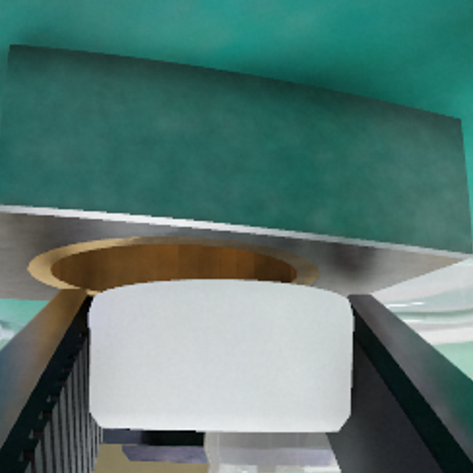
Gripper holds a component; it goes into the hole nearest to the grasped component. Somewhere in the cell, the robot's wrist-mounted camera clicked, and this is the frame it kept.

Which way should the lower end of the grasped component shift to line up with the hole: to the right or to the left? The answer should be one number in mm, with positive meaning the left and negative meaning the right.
6.8

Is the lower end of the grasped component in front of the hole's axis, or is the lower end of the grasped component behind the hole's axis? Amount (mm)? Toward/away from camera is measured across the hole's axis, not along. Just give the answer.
In front, 7.9 mm

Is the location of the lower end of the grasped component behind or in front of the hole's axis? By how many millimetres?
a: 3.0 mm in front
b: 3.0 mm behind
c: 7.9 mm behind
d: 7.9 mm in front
d

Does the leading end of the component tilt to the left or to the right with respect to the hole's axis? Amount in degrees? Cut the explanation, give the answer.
0 degrees

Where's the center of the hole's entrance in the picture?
[173, 275]

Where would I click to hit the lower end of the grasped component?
[221, 304]

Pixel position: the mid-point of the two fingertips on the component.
[216, 358]

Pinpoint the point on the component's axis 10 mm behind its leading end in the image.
[220, 377]

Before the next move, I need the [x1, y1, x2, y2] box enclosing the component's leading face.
[90, 278, 350, 322]

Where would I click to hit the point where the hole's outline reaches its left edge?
[52, 275]

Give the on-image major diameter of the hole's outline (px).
247 px

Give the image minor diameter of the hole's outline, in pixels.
54 px

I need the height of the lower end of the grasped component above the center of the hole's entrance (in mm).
5.7 mm

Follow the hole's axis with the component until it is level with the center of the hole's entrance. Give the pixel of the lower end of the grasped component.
[221, 264]

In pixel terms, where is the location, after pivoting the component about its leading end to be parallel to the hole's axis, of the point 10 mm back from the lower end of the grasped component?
[220, 377]
